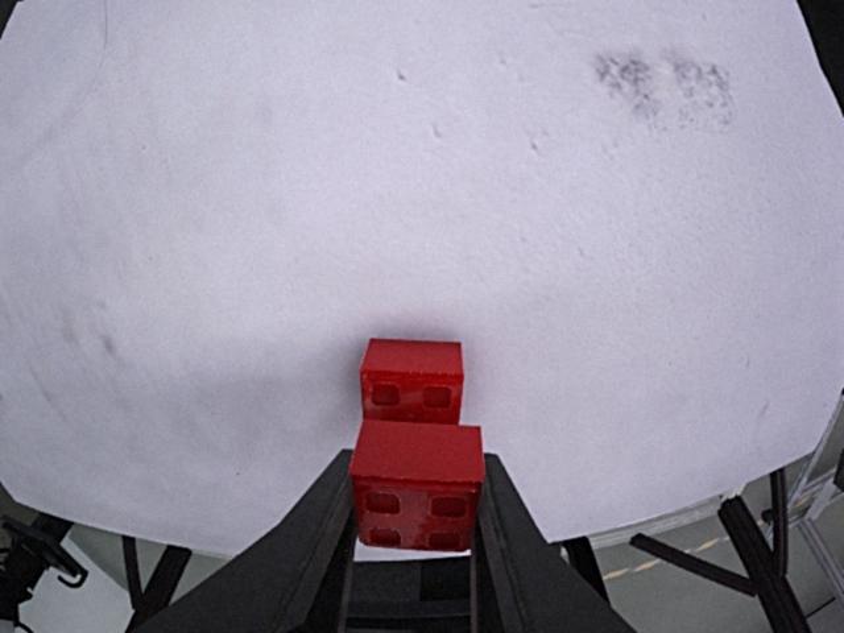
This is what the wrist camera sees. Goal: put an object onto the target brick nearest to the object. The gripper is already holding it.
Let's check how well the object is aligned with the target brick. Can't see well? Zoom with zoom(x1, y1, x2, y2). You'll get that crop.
zoom(310, 320, 530, 540)
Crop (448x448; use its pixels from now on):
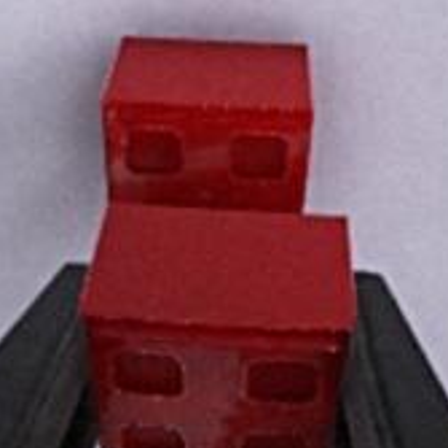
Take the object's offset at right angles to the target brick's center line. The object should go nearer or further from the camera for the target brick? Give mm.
Nearer, 3 mm.
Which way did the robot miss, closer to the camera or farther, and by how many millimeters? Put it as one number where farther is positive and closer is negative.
+3 mm
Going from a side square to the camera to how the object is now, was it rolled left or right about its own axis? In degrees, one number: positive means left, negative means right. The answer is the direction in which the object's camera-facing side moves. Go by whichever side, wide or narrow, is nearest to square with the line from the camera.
2
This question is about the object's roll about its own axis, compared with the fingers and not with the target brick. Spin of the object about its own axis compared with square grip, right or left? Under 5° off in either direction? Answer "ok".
ok
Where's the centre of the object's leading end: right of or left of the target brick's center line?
Right
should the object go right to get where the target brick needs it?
no
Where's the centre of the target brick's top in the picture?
(204, 196)
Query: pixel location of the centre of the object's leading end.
(224, 291)
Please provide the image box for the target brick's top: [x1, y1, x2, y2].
[106, 113, 306, 266]
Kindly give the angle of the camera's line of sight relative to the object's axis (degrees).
48°
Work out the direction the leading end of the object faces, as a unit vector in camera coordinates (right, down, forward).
[0.06, -0.45, 0.89]
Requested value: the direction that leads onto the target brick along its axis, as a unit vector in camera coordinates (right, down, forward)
[0.04, -0.43, 0.90]
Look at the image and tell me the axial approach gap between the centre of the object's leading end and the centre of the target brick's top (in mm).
17 mm
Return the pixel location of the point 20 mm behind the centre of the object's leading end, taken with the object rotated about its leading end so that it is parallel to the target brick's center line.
(216, 408)
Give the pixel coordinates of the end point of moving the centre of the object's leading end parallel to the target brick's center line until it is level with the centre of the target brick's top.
(229, 213)
